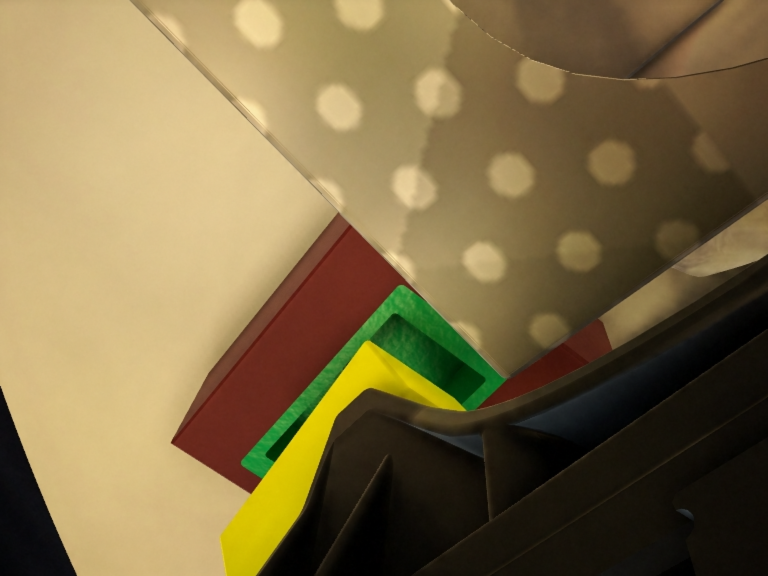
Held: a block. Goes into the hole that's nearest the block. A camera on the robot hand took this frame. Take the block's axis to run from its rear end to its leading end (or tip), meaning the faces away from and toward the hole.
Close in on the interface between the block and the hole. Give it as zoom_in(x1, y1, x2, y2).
zoom_in(220, 146, 650, 576)
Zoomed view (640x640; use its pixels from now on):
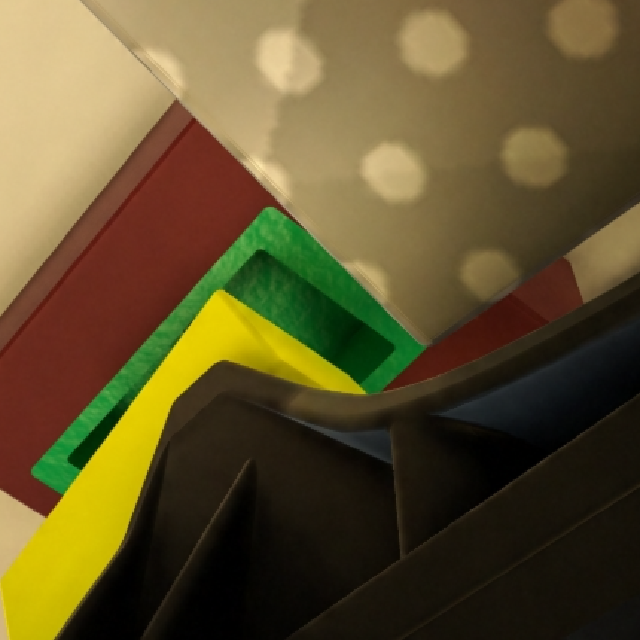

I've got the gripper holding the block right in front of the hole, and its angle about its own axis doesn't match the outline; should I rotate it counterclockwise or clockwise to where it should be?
Rotate it 2° counterclockwise.

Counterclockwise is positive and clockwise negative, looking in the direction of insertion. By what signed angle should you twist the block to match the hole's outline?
+2°

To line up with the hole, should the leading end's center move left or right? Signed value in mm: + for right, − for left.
5.5

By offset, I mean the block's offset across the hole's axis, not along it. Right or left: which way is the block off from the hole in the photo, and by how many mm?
Left, 5.5 mm

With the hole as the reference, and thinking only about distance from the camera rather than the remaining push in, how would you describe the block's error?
Closer to the camera than the target

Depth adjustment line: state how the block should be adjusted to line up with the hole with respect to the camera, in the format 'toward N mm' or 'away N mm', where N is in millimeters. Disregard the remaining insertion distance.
away 2.4 mm

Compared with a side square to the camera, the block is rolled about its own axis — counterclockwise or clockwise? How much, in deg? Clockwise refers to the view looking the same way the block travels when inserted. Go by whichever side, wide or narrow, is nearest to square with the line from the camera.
counterclockwise, 29 degrees

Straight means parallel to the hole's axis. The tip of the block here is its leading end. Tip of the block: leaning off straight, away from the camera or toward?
Away

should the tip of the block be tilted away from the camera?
no

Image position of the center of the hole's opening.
(224, 406)

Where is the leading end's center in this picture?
(178, 476)

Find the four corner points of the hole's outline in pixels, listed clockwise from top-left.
(259, 246), (398, 347), (194, 544), (65, 460)

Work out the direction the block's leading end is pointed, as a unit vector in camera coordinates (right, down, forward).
[-0.29, -0.26, 0.92]

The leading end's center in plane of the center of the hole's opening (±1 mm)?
no

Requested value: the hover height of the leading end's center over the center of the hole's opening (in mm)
24.4 mm

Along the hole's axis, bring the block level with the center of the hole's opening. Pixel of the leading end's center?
(196, 389)

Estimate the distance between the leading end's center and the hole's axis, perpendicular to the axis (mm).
6.0 mm
